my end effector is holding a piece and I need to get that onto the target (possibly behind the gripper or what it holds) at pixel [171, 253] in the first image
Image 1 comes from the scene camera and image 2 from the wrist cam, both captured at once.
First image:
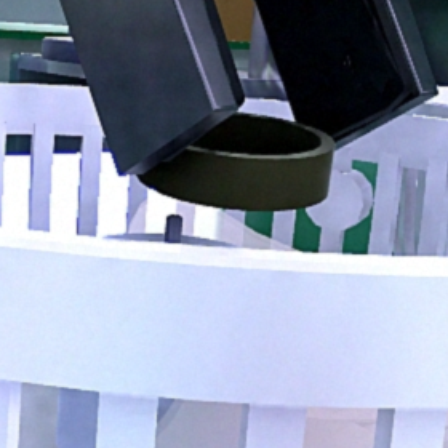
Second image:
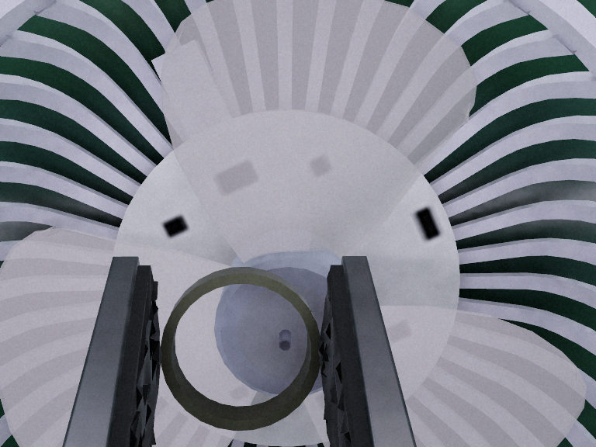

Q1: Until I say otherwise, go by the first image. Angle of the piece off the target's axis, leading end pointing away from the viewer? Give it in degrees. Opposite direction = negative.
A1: 7
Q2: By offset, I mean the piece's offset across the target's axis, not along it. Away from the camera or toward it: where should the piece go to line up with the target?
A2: Toward it
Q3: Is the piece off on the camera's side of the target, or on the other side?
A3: the other side
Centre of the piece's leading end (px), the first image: (231, 180)
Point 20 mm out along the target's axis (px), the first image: (181, 118)
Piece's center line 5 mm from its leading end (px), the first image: (235, 148)
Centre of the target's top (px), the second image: (288, 332)
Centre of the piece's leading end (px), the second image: (241, 342)
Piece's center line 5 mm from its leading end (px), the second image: (241, 349)
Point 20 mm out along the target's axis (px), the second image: (288, 372)
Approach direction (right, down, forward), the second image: [-0.01, -0.20, 0.98]
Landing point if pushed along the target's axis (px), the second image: (245, 322)
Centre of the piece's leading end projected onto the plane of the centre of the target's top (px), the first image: (225, 252)
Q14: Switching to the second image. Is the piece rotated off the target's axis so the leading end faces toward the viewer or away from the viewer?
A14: Away
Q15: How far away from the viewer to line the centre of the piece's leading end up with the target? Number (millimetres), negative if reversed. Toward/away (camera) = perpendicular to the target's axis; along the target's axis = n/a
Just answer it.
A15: 1.3
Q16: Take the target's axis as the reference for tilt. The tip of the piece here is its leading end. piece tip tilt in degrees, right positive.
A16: -3
